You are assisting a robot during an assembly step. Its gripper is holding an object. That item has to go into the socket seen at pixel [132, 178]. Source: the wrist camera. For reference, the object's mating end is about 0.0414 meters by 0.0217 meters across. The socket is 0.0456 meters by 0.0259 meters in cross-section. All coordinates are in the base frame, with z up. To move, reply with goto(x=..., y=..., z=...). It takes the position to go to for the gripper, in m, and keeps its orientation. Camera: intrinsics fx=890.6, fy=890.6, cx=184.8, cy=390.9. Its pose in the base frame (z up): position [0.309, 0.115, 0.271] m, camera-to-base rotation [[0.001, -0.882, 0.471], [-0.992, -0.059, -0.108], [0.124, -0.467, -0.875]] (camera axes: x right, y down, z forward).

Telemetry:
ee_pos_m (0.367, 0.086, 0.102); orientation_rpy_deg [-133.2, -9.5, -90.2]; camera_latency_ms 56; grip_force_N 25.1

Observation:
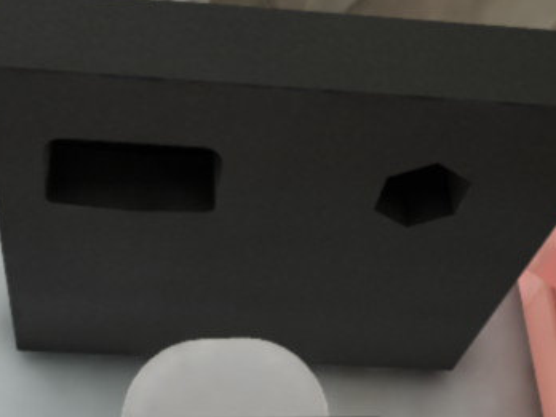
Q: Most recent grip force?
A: 25.1 N
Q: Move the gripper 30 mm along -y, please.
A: goto(x=0.367, y=0.056, z=0.102)
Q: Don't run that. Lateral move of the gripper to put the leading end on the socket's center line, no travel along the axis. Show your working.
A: Now at (0.367, 0.086, 0.102)
Move by (0.000, 0.020, -0.019)
x: 0.367 + 0.000 = 0.367
y: 0.086 + 0.020 = 0.106
z: 0.102 - 0.019 = 0.083
Answer: goto(x=0.367, y=0.106, z=0.083)
